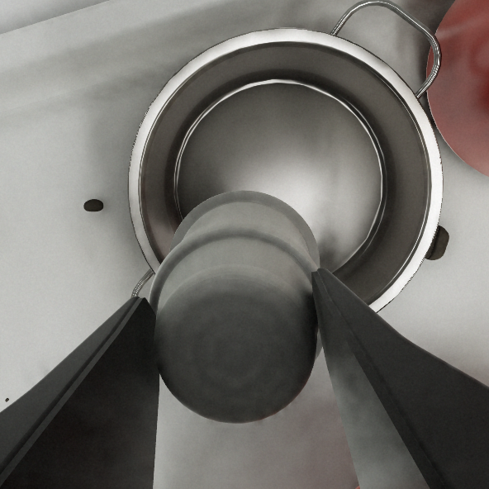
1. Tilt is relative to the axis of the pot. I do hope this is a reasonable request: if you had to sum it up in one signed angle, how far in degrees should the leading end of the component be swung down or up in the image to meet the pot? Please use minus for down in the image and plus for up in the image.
-3°
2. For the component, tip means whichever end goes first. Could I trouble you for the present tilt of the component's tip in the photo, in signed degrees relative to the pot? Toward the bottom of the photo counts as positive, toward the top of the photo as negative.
-3°
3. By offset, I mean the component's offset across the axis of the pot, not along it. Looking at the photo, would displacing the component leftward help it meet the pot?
No
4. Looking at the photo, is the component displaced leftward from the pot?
Yes
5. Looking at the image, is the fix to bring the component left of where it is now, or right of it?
The fix is to bring it right.
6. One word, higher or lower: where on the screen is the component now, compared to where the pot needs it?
lower
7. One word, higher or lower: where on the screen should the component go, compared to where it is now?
higher
